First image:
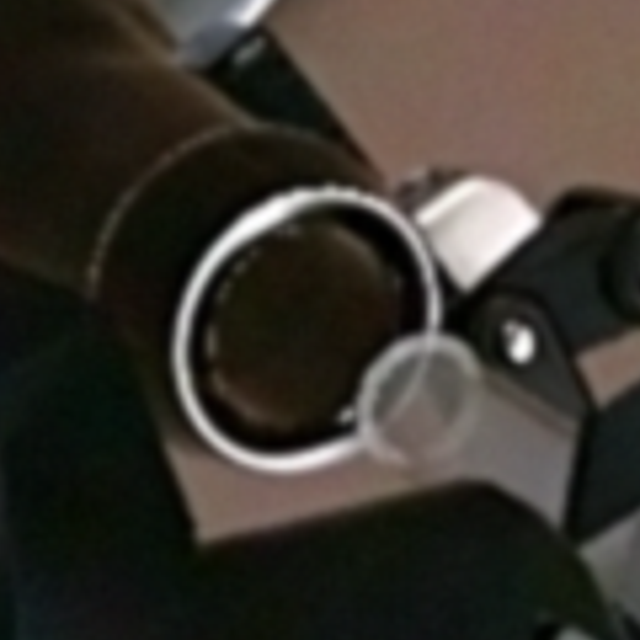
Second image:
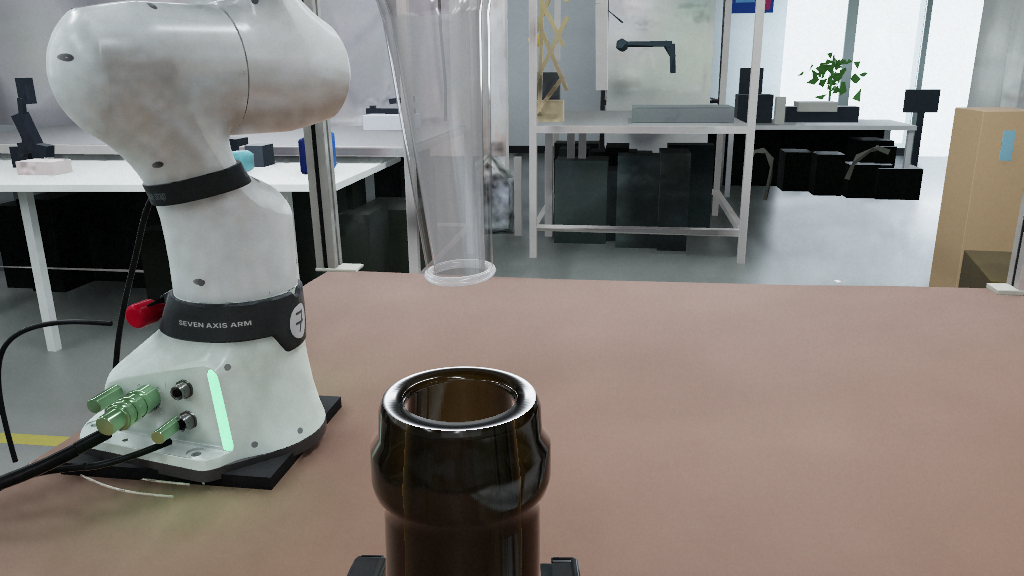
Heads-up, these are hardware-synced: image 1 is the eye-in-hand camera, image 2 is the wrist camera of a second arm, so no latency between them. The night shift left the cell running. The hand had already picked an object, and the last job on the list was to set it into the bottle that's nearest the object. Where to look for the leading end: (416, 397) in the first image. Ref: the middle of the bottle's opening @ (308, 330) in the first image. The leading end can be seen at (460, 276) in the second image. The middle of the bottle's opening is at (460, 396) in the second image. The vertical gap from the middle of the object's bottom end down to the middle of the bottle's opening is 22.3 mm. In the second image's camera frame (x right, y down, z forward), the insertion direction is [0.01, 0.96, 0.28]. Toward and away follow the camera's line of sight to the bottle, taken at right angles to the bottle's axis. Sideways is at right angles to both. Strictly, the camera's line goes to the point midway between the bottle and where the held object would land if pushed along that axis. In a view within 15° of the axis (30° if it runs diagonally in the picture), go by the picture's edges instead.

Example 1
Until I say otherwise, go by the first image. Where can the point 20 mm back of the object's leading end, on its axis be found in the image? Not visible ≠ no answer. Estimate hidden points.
(516, 487)
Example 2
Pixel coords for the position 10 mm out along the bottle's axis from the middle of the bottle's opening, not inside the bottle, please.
(352, 361)
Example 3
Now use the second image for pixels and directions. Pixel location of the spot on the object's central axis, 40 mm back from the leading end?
(437, 31)
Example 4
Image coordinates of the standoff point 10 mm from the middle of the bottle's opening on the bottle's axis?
(458, 344)
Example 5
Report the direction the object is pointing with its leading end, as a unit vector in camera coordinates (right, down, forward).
[0.07, 0.95, 0.31]
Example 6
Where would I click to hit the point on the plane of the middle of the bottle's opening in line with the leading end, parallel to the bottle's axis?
(464, 396)
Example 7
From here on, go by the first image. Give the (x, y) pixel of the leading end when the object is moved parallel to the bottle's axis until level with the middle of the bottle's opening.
(314, 325)
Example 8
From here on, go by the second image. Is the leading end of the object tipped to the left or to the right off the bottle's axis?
Right
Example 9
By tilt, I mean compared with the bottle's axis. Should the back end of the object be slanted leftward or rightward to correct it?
It should be slanted rightward.
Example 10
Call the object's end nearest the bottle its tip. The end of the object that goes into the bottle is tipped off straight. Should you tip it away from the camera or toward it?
toward
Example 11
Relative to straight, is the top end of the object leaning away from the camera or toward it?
It leans 2 degrees toward the camera.
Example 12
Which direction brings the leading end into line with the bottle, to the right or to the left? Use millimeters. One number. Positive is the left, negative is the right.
1
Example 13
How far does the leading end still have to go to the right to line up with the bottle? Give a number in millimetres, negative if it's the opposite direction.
-1
